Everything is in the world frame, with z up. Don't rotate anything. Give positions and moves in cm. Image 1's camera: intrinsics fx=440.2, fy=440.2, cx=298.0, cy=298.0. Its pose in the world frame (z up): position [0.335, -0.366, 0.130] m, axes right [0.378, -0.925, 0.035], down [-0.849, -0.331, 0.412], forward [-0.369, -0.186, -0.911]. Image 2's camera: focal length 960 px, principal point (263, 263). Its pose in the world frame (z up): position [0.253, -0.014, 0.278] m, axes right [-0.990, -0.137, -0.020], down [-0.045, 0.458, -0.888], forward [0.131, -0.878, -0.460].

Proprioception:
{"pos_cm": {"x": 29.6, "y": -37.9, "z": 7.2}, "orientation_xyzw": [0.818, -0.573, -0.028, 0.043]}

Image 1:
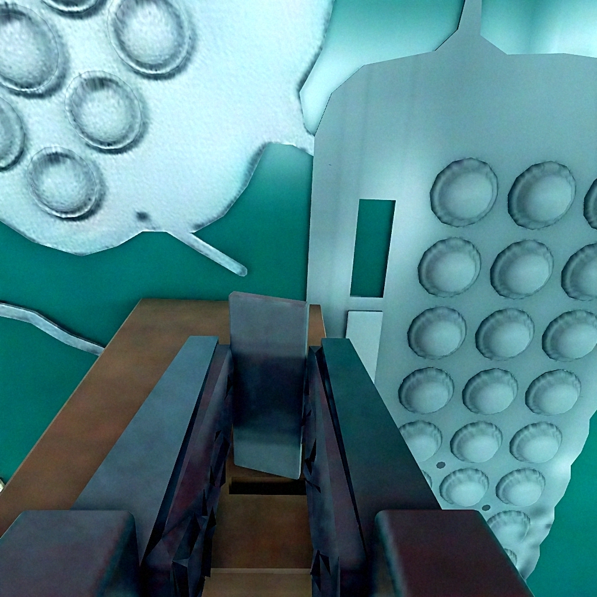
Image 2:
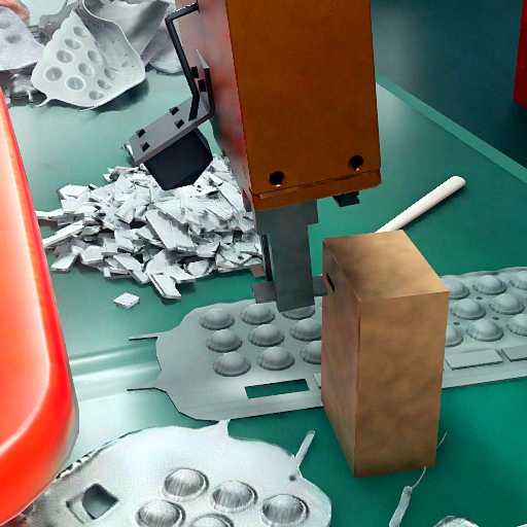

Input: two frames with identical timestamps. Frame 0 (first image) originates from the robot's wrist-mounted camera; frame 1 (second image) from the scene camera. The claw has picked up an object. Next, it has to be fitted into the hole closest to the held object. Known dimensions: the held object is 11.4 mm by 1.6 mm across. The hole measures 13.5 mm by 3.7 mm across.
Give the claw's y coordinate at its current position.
-37.9 cm
